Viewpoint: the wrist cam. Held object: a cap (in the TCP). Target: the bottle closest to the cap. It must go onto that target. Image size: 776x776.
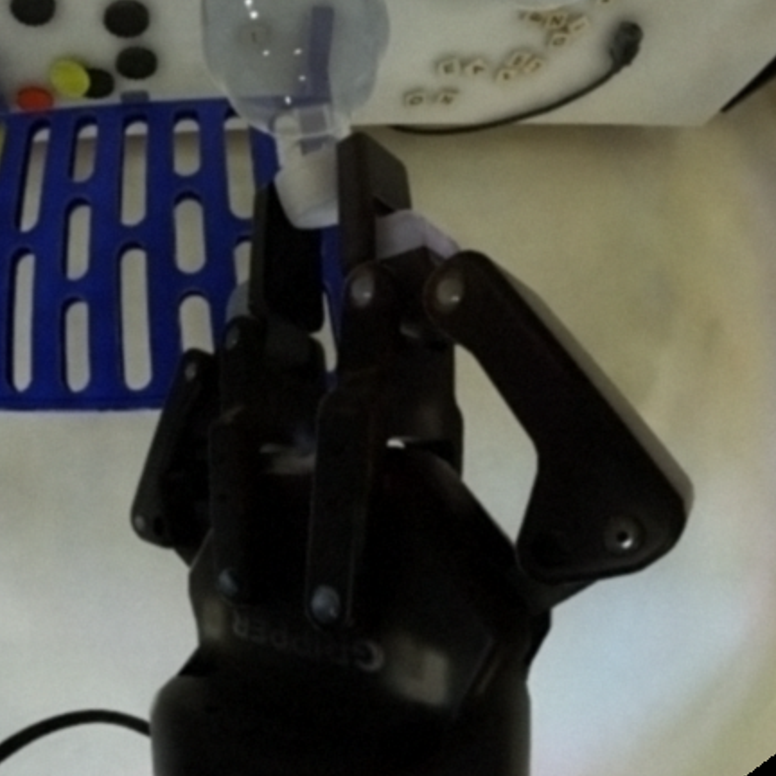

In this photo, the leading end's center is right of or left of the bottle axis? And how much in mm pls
right, 1.6 mm
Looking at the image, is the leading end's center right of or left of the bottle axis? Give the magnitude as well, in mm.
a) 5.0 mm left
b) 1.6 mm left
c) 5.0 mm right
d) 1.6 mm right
d
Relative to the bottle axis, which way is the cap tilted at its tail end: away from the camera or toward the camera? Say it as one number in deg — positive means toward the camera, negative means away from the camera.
-9
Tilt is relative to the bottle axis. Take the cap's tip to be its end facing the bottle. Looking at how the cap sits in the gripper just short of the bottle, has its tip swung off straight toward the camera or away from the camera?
Its tip has swung 9° toward the camera.
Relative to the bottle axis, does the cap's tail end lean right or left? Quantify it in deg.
right, 6°
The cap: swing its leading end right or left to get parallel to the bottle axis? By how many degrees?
right, 6°
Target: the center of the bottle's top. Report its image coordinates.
[315, 154]
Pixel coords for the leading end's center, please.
[323, 168]
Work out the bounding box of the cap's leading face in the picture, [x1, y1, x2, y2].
[274, 144, 371, 189]
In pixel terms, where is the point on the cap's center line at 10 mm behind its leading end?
[333, 201]
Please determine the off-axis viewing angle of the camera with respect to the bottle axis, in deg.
59°
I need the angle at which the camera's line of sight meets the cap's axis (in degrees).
69°
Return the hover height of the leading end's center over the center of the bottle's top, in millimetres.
5.2 mm
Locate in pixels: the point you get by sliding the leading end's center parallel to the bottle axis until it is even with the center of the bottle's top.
[320, 152]
